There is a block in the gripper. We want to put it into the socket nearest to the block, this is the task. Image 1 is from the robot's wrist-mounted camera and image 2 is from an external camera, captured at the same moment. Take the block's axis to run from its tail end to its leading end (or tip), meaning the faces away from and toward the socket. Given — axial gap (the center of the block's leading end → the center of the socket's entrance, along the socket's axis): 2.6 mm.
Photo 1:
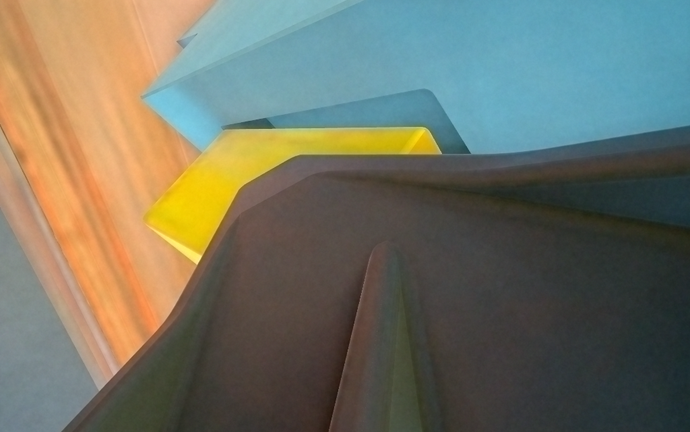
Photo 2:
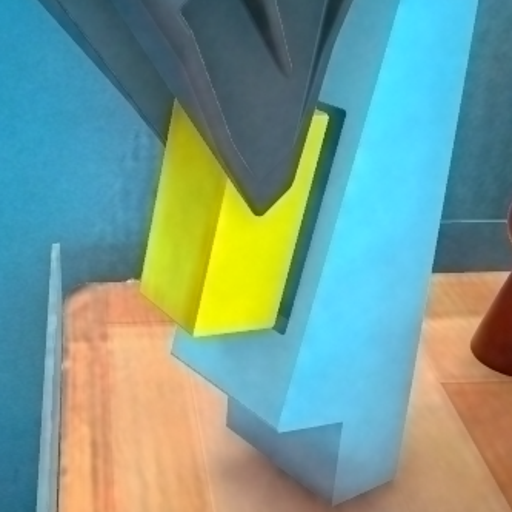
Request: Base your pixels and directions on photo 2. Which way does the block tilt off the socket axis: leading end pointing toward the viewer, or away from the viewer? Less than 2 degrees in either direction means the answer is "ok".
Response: toward

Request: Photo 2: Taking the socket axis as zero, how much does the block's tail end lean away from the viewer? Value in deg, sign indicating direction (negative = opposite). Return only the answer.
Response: +4

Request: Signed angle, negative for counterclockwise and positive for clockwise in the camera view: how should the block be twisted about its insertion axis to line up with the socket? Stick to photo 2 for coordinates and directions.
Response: -2°

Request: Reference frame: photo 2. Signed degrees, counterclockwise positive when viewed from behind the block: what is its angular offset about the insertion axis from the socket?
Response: -2
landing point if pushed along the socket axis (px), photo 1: (346, 170)
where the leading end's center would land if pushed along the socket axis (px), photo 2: (275, 207)
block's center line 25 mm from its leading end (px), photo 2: (193, 212)
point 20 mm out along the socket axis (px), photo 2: (218, 211)

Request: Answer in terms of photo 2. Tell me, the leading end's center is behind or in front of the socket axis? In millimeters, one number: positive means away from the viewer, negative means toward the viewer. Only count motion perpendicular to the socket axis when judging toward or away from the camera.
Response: -0.4
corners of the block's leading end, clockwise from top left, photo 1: (224, 126), (428, 122), (501, 255), (298, 207)
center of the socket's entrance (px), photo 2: (274, 210)
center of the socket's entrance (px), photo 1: (343, 169)

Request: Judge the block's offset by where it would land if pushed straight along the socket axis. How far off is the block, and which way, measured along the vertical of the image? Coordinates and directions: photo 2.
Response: 0.7 mm toward the top

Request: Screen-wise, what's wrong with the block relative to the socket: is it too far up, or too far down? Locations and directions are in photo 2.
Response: It's too far up on the screen.
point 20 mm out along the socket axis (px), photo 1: (289, 252)
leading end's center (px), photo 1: (339, 180)
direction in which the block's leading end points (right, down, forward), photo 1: [0.56, -0.76, 0.33]

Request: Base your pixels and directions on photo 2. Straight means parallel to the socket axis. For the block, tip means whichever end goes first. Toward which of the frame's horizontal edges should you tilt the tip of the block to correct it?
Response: Toward the bottom edge

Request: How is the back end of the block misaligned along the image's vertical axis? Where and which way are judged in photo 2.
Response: Tilted down
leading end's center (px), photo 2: (268, 207)
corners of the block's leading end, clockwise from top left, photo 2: (261, 84), (331, 114), (275, 328), (216, 285)
